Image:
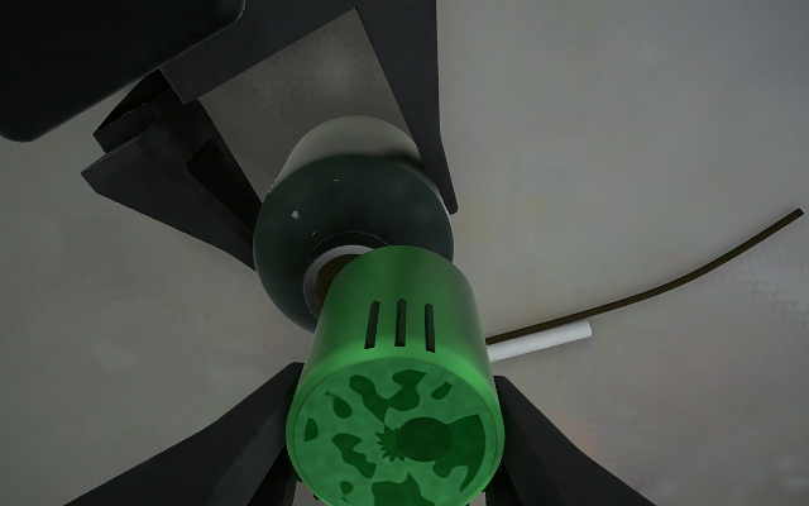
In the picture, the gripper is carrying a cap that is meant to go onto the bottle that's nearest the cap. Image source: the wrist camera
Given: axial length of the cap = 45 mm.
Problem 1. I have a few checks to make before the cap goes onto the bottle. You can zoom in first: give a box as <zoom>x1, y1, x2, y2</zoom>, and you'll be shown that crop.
<zoom>150, 136, 520, 506</zoom>
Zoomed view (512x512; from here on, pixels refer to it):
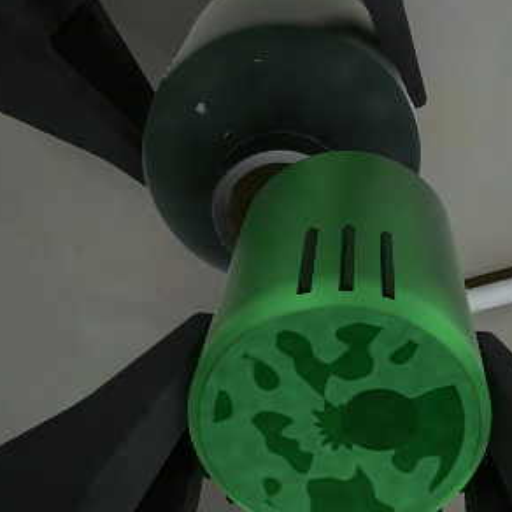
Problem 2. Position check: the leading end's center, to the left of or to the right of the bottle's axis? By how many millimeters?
right, 11.7 mm
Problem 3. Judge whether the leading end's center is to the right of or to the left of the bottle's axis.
right
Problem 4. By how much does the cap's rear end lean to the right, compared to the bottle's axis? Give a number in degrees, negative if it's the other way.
-5
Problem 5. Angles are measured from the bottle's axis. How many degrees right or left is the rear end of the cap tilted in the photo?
5° left.
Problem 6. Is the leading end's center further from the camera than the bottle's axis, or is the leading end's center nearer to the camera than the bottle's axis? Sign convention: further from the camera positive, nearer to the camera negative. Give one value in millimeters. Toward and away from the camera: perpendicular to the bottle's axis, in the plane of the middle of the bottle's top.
+0.8
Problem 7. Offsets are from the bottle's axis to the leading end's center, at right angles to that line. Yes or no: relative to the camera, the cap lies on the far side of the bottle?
Yes
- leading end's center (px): (347,248)
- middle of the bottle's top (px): (280,215)
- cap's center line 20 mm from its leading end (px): (344,312)
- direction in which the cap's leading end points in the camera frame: [0.02, -0.37, 0.93]
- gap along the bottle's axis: 12.3 mm
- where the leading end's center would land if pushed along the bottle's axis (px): (343,217)
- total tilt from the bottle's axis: 5 degrees
